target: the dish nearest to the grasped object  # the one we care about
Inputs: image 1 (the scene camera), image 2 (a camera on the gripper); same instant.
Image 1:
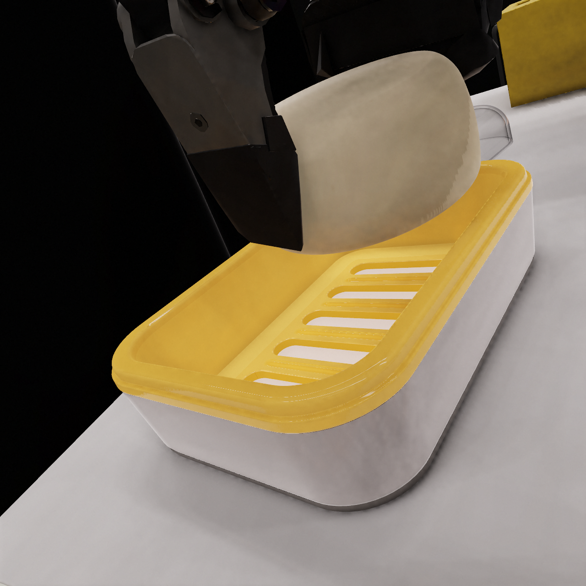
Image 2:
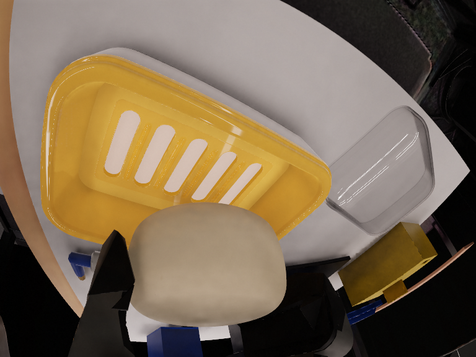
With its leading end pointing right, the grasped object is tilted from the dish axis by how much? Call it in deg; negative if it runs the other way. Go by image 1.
2
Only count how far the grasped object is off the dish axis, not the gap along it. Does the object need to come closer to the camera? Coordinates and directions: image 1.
Yes.
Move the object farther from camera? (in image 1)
No
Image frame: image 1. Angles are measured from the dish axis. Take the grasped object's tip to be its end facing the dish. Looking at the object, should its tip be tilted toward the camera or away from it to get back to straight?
toward
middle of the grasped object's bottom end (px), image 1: (369, 199)
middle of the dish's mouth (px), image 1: (327, 249)
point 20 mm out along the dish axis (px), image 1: (306, 188)
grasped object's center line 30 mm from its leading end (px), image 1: (336, 103)
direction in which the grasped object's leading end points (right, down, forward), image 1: [0.37, 0.80, 0.48]
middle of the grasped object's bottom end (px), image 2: (204, 245)
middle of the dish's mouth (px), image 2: (185, 210)
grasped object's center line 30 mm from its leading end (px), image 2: (206, 307)
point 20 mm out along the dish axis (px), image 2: (188, 250)
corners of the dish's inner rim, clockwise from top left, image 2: (66, 66), (334, 186), (241, 265), (50, 225)
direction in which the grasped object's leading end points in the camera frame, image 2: [-0.10, -0.67, 0.73]
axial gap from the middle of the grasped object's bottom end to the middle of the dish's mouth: 9.0 mm
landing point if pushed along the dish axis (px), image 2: (202, 229)
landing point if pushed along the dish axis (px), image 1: (377, 226)
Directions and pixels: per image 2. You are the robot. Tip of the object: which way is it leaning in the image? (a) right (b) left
a
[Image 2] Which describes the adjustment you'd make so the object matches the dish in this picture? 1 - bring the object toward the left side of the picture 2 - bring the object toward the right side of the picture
1
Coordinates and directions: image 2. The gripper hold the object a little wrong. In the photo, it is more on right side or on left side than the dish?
Right side
